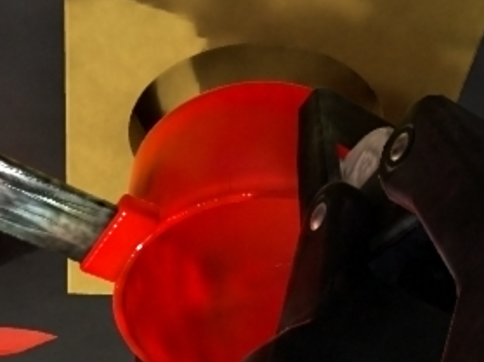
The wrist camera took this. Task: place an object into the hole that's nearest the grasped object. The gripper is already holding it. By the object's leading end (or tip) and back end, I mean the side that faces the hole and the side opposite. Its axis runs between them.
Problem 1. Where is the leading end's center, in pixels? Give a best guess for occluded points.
[260, 178]
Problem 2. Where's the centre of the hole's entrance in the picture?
[257, 136]
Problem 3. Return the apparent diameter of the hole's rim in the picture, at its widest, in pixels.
256 px
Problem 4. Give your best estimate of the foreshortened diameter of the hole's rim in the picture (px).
170 px
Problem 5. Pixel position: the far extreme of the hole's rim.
[261, 214]
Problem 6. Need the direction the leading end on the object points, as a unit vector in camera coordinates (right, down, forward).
[-0.09, -0.62, 0.78]
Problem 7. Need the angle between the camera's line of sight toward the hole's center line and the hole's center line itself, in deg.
48°
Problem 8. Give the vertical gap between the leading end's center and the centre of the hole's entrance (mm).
11.2 mm
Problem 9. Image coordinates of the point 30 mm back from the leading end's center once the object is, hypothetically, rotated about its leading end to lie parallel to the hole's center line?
[266, 306]
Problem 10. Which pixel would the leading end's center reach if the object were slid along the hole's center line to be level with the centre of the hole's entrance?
[258, 137]
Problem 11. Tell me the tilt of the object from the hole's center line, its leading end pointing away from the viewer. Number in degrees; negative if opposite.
10
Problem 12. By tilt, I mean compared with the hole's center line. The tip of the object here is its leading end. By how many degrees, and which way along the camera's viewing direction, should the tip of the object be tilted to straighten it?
10° toward the camera
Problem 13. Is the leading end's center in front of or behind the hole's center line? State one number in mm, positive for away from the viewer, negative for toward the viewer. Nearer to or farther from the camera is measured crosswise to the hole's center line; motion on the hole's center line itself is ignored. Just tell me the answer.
0.2
